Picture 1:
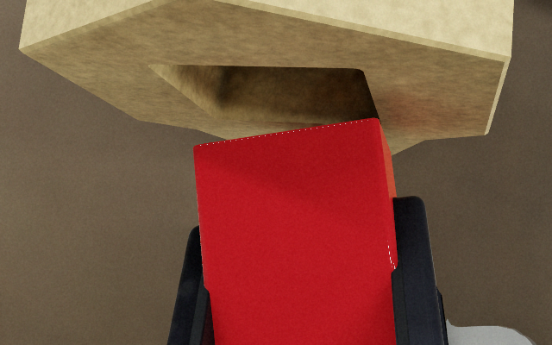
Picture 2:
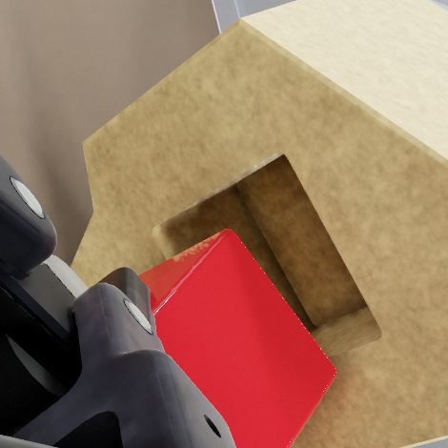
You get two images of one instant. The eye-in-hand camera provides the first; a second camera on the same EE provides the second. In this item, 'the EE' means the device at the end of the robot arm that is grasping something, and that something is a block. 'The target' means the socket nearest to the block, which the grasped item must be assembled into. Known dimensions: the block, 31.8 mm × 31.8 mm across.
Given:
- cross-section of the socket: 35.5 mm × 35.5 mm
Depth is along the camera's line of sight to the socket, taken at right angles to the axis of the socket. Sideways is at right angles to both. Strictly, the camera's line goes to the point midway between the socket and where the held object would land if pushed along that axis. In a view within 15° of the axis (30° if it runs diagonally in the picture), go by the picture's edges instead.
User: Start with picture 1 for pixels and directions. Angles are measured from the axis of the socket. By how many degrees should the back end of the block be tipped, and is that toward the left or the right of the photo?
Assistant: 11.6°, toward the left.
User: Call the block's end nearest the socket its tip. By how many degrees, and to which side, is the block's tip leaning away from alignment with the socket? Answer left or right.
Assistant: 11.6 degrees, left
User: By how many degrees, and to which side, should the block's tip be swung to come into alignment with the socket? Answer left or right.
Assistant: 11.6 degrees, right
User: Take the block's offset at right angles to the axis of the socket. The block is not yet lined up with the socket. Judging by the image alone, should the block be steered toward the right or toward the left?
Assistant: Toward the left
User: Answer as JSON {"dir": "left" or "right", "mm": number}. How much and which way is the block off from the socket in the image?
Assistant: {"dir": "right", "mm": 5.4}
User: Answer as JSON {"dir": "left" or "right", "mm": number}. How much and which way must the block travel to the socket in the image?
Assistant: {"dir": "left", "mm": 5.4}
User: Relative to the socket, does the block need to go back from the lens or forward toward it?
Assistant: Forward toward the lens, 4.7 mm.
